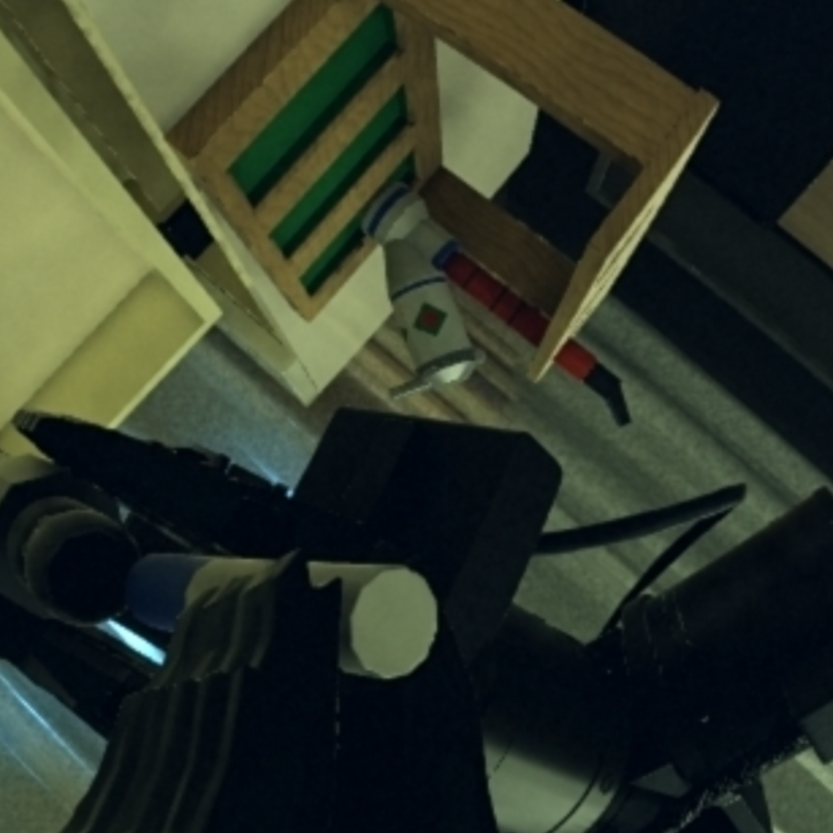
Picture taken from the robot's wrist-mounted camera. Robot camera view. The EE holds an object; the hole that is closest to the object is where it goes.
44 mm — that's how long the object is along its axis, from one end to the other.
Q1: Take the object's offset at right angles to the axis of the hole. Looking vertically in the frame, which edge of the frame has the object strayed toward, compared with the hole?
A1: The bottom edge
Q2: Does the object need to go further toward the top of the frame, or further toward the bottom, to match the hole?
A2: Further toward the top
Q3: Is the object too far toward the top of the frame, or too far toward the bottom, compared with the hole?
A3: Too far toward the bottom
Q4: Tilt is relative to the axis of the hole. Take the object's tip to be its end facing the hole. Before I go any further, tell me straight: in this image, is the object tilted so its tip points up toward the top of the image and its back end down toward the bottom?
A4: No
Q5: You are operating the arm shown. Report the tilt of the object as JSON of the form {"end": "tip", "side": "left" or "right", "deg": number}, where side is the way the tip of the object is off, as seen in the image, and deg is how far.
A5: {"end": "tip", "side": "left", "deg": 6}
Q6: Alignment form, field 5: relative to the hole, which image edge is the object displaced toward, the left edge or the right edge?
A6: Right edge
